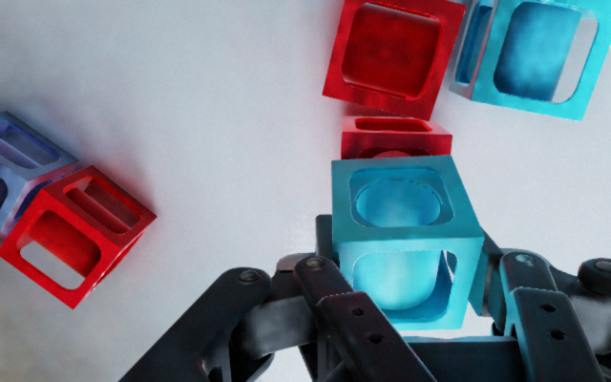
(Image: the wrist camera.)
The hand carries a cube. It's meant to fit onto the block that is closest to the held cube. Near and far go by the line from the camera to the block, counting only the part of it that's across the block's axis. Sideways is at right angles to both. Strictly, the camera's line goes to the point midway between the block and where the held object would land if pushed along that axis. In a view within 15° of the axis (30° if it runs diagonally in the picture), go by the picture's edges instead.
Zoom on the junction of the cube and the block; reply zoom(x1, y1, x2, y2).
zoom(210, 110, 470, 370)
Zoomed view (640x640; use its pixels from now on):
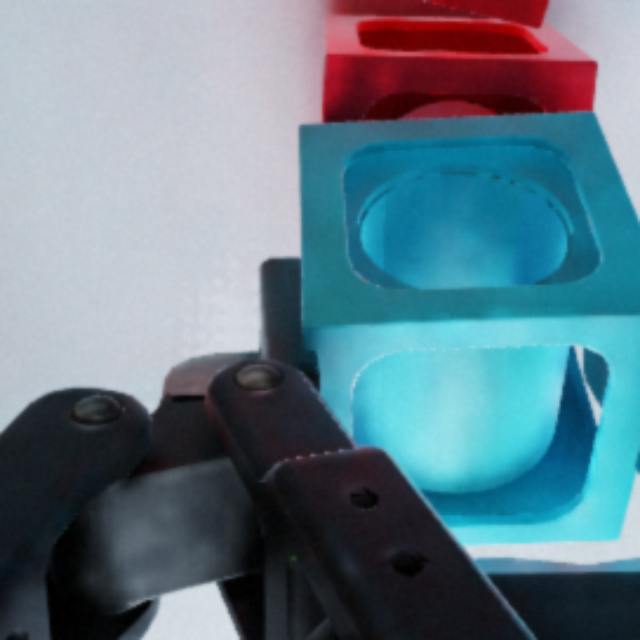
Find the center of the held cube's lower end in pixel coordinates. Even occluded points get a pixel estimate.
(437, 231)
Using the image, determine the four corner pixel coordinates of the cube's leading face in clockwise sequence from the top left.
(297, 122), (595, 109), (558, 325), (302, 335)
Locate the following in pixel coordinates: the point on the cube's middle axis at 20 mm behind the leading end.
(456, 315)
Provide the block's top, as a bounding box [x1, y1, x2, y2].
[319, 55, 600, 312]
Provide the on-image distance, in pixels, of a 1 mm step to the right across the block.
5.9
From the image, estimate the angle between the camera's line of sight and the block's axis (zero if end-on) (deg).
18.4
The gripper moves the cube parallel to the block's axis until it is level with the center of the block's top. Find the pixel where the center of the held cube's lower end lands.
(431, 210)
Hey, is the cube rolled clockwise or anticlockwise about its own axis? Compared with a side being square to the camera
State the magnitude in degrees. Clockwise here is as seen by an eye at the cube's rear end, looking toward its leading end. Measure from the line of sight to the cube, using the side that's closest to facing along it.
13.2° clockwise
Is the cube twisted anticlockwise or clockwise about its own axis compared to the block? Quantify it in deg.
2.1° anticlockwise
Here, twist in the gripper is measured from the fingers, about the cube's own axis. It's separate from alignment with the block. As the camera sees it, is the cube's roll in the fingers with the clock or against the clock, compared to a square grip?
against the clock
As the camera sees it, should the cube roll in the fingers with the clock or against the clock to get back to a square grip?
with the clock
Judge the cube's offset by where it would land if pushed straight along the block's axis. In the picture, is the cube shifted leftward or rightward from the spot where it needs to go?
It's shifted leftward.
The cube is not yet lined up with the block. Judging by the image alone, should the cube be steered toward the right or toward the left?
Toward the right
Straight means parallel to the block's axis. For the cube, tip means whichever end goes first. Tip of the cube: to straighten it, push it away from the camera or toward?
Away
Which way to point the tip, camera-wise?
Away from the camera.
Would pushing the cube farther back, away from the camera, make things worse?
Yes
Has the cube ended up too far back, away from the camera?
Yes
